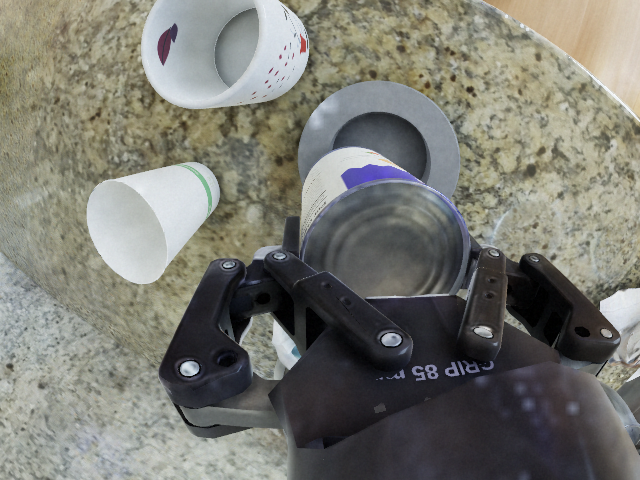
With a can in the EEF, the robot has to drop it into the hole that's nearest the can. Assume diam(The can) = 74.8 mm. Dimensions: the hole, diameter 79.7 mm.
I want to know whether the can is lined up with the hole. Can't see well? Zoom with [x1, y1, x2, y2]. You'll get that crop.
[190, 70, 490, 370]
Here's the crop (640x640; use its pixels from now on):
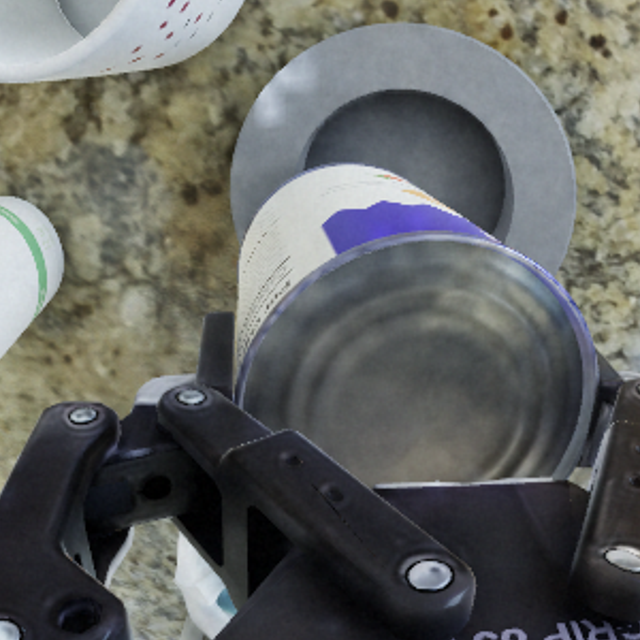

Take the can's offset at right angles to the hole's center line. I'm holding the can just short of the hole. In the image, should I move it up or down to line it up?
up

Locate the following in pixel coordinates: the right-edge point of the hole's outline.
(513, 209)

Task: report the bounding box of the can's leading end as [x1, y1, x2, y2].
[237, 162, 451, 371]

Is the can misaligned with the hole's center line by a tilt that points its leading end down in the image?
yes

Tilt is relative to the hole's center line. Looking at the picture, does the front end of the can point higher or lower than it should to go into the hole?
lower

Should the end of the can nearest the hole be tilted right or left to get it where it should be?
right

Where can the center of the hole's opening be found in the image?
(402, 200)

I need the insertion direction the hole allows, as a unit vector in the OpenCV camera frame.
[0.19, -0.43, 0.88]

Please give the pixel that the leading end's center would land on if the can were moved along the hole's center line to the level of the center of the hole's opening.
(351, 255)

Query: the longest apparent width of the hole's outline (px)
222 px

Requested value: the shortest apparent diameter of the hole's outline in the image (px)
214 px

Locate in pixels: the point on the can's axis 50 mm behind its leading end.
(372, 319)

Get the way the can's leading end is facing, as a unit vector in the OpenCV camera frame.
[-0.04, -0.39, 0.92]

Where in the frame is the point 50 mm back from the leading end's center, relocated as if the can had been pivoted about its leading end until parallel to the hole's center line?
(329, 326)

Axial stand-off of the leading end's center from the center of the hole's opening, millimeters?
Hard to tell from nearly end-on: probably 9 to 35 mm. A look from the side would help.

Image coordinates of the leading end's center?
(347, 271)

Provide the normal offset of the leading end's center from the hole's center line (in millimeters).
28.0 mm
